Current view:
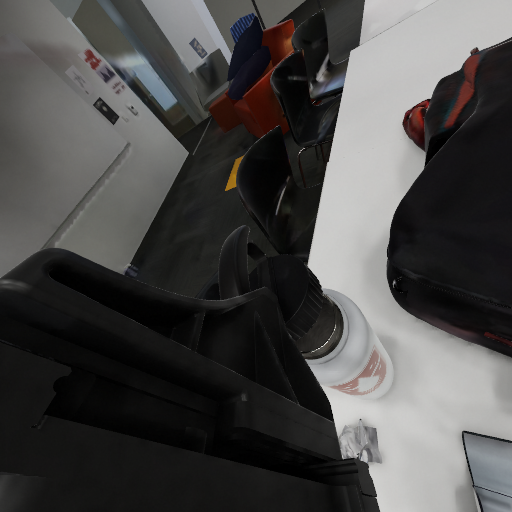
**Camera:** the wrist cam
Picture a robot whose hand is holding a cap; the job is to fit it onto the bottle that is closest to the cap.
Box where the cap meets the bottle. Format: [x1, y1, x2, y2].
[170, 160, 380, 370]
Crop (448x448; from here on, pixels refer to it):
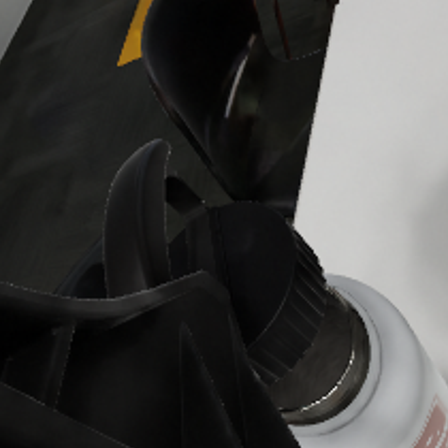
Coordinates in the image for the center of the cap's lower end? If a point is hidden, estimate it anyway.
(244, 307)
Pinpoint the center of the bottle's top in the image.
(284, 339)
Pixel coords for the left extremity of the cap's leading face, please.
(176, 330)
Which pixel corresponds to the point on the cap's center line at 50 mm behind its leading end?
(160, 240)
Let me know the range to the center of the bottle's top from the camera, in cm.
20.6 cm
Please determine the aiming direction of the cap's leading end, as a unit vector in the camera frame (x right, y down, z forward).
[0.62, 0.56, 0.54]
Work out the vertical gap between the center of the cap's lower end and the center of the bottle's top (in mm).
27.0 mm
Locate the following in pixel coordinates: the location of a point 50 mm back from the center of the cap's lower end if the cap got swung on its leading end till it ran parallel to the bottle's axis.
(174, 248)
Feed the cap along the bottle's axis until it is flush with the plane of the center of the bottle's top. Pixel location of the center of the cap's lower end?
(273, 330)
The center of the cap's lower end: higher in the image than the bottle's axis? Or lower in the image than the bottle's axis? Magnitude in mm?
Higher, 4.8 mm
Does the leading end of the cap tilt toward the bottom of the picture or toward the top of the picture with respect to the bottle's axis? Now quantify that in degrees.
Down, 6 deg
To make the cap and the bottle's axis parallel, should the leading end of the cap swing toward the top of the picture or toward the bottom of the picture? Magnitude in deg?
Up, 6 deg
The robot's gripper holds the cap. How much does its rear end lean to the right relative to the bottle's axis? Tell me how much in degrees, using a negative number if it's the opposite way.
-7
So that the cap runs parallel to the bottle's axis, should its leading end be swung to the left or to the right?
Left
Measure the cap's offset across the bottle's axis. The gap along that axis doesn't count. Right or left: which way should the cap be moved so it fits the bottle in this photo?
right
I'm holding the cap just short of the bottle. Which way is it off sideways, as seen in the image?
Left.
